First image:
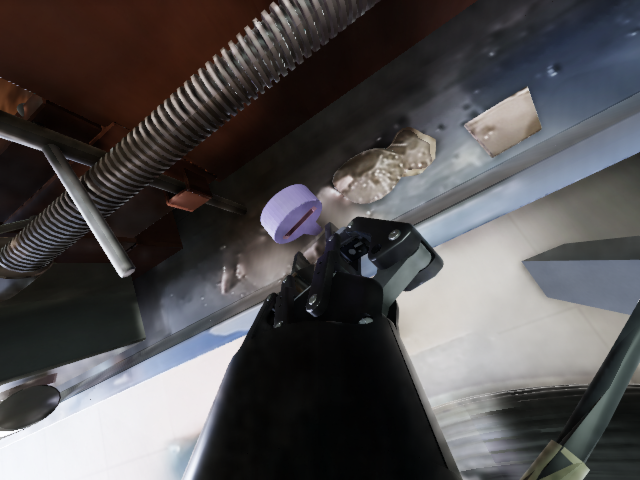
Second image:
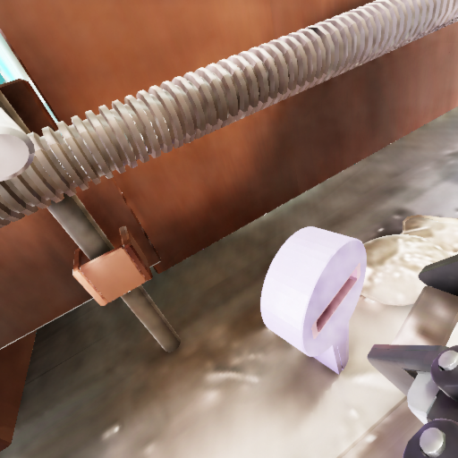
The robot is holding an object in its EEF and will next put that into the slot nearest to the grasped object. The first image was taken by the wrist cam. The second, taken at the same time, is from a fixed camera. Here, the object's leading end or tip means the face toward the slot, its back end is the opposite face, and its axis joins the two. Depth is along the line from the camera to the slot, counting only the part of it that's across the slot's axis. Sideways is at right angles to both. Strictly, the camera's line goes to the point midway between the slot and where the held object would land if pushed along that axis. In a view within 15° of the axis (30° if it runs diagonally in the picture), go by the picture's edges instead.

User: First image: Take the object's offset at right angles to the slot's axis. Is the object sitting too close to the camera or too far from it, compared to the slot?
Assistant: Too close
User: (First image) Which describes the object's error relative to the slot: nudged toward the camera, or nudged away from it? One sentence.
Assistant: It's nudged toward the camera.
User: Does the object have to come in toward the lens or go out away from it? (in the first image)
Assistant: out
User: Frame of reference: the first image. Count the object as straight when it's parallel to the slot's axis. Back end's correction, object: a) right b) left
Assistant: a
